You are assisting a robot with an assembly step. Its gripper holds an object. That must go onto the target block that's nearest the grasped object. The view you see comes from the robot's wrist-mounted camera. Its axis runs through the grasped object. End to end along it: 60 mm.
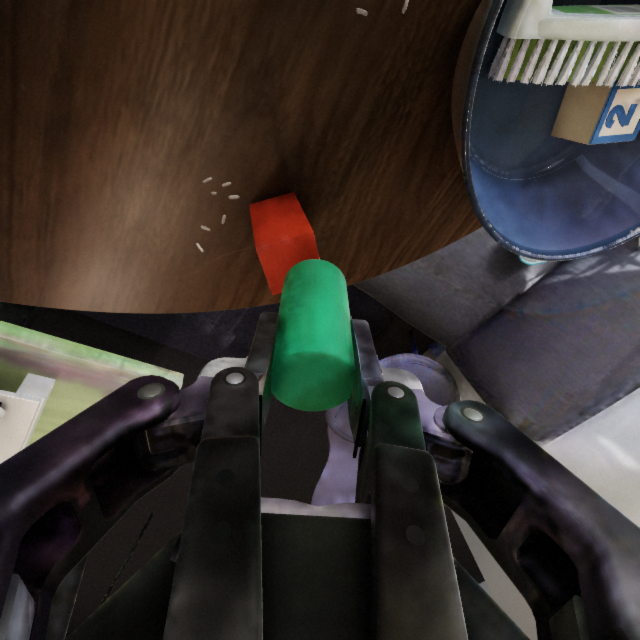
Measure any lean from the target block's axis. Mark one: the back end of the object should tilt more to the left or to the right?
right
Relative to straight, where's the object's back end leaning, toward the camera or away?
It's leaning toward the camera.
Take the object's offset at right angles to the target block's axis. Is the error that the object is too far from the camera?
Yes
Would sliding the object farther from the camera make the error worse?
Yes
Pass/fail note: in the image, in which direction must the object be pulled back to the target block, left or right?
Left
